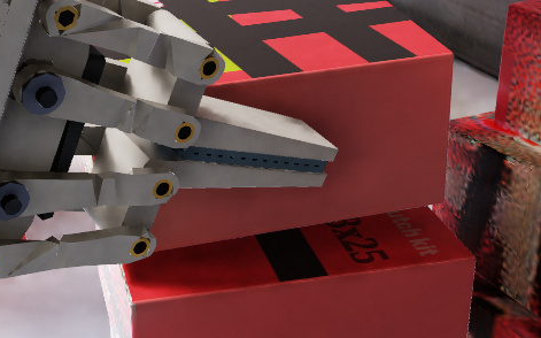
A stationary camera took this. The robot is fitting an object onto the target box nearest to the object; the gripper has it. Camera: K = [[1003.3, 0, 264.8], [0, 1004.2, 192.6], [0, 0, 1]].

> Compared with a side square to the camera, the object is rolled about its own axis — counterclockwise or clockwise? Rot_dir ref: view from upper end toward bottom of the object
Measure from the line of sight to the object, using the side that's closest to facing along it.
Counterclockwise

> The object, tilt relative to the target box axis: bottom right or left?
Right

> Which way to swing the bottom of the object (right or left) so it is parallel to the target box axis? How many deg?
Left, 2 degrees

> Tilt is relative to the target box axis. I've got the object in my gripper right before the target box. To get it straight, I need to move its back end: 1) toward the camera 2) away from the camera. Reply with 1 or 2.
2

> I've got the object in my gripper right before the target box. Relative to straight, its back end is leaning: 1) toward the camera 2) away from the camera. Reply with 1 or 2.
1

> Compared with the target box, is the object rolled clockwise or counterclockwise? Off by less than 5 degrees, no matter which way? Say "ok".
ok

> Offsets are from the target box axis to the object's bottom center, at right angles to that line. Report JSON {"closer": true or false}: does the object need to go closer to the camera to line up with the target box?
{"closer": true}

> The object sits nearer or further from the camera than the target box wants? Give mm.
Further, 14 mm.

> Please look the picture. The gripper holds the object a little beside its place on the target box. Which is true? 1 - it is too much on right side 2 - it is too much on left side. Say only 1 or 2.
2
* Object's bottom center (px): x=238, y=157
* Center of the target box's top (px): x=264, y=202
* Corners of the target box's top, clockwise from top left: x=88, y=157, x=360, y=130, x=478, y=257, x=129, y=303
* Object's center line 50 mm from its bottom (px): x=233, y=33
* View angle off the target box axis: 64 degrees
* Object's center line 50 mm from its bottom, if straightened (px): x=238, y=31
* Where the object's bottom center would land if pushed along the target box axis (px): x=238, y=186
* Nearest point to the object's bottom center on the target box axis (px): x=265, y=172
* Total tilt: 3 degrees
